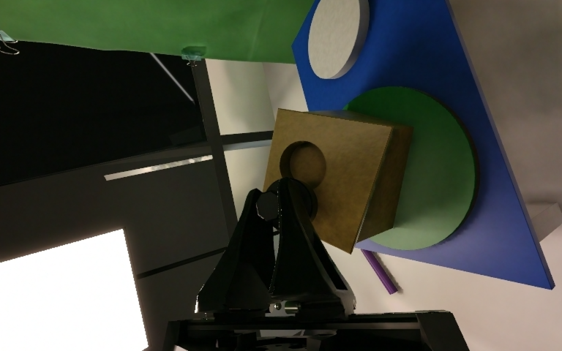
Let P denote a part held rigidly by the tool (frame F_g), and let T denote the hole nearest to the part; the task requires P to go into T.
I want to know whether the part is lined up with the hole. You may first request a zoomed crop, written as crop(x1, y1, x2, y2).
crop(170, 70, 380, 280)
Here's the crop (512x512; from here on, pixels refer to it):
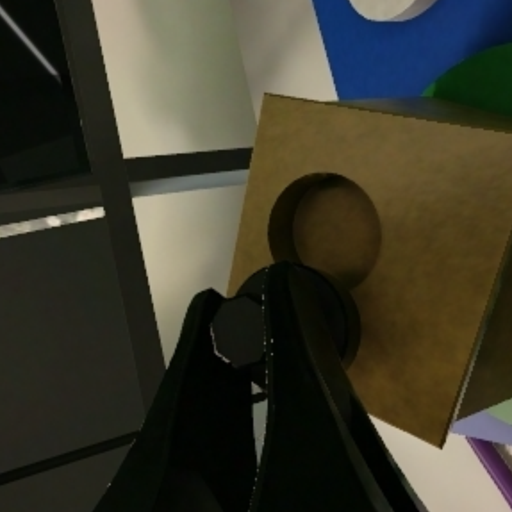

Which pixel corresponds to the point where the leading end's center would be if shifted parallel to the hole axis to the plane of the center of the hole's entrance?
(310, 323)

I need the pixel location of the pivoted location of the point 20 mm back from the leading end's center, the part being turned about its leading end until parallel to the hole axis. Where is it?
(271, 343)

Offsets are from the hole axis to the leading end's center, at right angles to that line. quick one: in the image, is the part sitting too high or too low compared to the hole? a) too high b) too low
b

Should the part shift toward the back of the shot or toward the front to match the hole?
Toward the front

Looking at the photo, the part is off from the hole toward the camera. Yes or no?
No

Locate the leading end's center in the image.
(301, 327)

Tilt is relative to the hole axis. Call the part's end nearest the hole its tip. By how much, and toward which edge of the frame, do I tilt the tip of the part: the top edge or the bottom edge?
10° toward the top edge

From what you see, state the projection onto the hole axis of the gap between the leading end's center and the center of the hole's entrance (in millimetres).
6

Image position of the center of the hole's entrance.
(320, 235)

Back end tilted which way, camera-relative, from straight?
Toward the camera.

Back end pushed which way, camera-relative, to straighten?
Away from the camera.
